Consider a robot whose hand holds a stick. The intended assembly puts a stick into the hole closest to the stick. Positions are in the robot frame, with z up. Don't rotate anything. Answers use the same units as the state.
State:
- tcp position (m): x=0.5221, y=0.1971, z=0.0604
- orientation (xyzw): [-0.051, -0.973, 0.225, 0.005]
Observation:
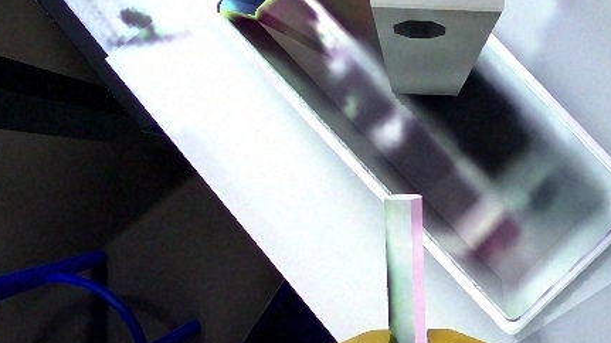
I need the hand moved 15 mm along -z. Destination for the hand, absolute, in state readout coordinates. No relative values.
x=0.5221, y=0.1971, z=0.0454

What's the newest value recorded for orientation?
[-0.051, -0.973, 0.225, 0.005]
